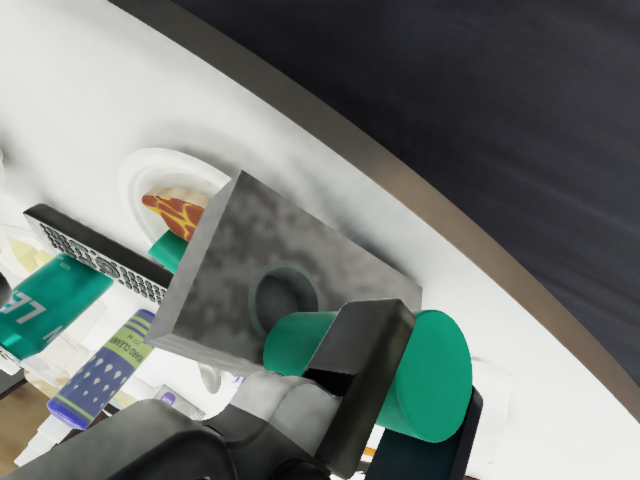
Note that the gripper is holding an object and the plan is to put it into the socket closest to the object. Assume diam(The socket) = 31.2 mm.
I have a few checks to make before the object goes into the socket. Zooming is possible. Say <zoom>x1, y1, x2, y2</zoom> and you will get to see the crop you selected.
<zoom>120, 120, 480, 480</zoom>
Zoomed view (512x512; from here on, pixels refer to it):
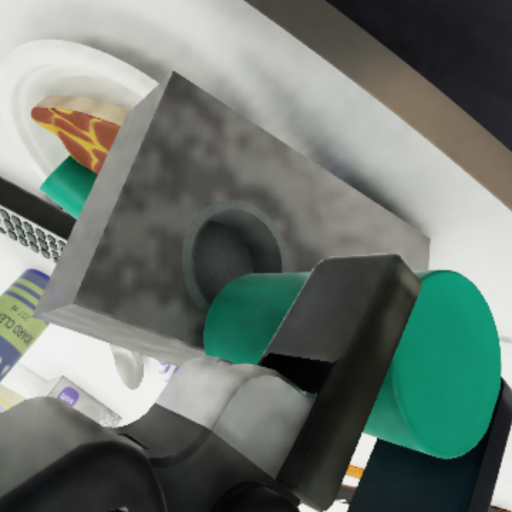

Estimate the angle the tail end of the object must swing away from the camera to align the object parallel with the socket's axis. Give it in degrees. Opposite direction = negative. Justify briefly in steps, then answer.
Leading end at (253, 331)
50 mm back along its center line: (406, 353)
If it were straight, that would be at (409, 314)
The difference has a component of 9.7 px toward the camera
At about 3.45 px/mm, that's 9.7 / 3.45 = 2.8 mm
Its tail end leans asin(2.8 / 50) = 3° that way, so its leading end points away from the camera
Answer: 3

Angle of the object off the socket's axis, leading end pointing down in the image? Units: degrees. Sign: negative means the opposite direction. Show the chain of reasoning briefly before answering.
Leading end at (253, 331)
50 mm back along its center line: (406, 353)
If it were straight, that would be at (409, 314)
The difference has a component of 36.5 px down in the image
At about 5.75 px/mm, that's 36.5 / 5.75 = 6.3 mm
Its tail end leans asin(6.3 / 50) = 7° that way, so its leading end points up in the image
Answer: -7

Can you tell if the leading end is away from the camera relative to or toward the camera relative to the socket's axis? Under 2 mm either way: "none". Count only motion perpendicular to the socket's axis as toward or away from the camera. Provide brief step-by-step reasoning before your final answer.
Leading end at (253, 331), socket at (239, 261)
Gap along the axis ≈ 9.7 mm
Pushed straight in, it lands at (233, 334)
Its miss has a component of 18.8 px toward the camera
Scale that way ≈ 2.98 px/mm
Offset = 18.8 / 2.98 = 6.3 mm
Answer: Toward

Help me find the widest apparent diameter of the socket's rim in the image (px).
109 px

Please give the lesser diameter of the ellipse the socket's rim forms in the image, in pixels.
89 px

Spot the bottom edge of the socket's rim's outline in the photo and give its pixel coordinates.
(249, 317)

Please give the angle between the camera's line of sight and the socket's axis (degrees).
35 degrees

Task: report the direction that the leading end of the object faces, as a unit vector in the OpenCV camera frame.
[-0.60, 0.17, 0.78]

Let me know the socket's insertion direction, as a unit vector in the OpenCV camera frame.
[-0.62, 0.29, 0.72]

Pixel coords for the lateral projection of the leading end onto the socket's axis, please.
(259, 256)

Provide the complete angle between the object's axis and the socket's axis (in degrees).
8 degrees
